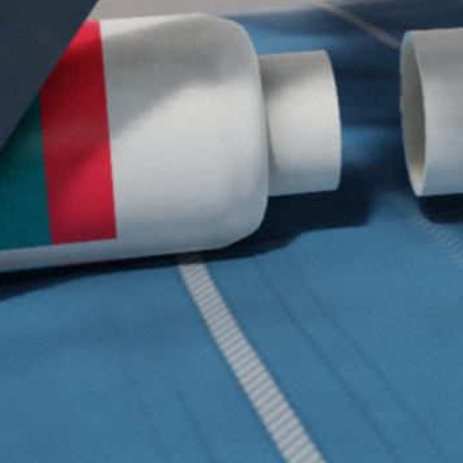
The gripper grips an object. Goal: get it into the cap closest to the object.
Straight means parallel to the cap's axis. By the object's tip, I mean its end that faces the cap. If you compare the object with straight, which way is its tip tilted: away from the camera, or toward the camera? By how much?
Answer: Away from the camera, 3 degrees
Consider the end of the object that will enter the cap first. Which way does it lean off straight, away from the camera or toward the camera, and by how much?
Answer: Away from the camera, 3°
